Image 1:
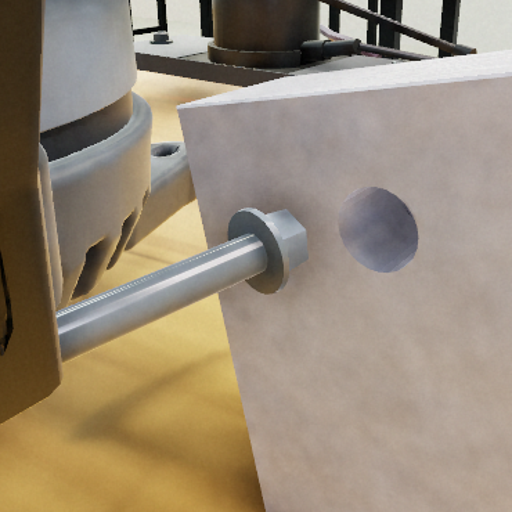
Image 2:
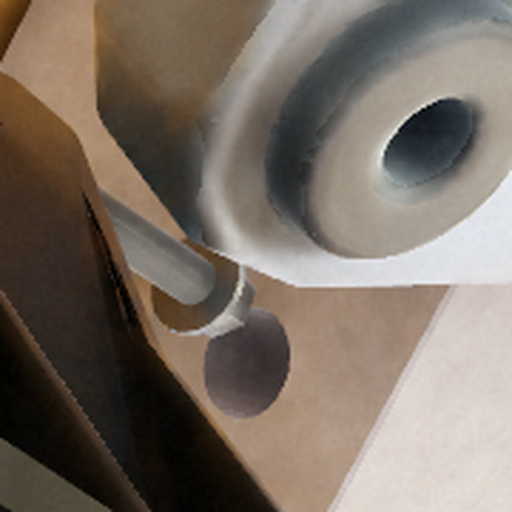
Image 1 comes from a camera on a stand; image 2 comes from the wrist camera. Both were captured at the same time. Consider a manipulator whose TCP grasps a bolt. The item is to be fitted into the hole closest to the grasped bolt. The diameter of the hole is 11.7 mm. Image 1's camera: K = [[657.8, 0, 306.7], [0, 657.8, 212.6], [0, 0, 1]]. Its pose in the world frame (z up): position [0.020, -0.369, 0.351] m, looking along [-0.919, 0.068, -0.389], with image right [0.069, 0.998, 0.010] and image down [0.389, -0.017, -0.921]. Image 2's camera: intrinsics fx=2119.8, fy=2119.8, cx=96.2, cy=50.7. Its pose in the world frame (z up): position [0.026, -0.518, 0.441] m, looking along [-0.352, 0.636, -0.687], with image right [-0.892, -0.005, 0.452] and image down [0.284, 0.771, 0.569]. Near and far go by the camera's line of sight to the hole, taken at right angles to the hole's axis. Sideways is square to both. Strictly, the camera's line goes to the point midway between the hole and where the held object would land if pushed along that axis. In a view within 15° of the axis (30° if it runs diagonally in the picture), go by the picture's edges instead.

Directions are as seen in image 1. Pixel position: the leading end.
(292, 236)

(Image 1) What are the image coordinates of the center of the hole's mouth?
(376, 230)

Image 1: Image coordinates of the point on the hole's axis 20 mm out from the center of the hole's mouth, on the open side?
(284, 293)

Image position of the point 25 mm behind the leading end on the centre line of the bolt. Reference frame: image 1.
(105, 317)

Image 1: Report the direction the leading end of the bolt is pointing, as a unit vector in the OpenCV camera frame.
[0.73, -0.30, 0.62]

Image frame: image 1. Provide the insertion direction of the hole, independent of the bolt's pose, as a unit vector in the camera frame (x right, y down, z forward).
[0.57, -0.31, 0.76]

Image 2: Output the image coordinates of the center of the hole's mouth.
(246, 362)

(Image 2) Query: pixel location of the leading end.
(228, 304)

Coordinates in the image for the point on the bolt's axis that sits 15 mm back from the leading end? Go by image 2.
(142, 246)

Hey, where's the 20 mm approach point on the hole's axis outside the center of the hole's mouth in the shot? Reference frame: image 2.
(112, 329)

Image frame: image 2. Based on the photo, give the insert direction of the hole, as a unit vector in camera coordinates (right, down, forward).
[0.69, 0.26, 0.67]

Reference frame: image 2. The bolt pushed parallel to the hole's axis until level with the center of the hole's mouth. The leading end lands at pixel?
(287, 320)

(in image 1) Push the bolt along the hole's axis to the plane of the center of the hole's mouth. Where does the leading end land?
(333, 212)

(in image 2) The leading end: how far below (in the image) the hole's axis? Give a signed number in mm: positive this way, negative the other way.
-5

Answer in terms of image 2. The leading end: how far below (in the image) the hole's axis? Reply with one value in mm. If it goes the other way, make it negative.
-5

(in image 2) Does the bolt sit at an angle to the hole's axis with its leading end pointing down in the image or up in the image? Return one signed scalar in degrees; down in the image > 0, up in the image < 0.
12

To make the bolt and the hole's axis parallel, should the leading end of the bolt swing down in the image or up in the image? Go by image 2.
Up

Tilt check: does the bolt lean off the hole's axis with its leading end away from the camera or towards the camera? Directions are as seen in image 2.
Away

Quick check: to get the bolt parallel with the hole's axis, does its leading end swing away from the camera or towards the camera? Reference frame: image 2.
Towards

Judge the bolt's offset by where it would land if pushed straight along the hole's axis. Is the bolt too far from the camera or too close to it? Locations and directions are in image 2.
Too close to the camera, by 4 mm.

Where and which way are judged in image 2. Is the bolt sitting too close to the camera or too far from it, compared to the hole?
Too close
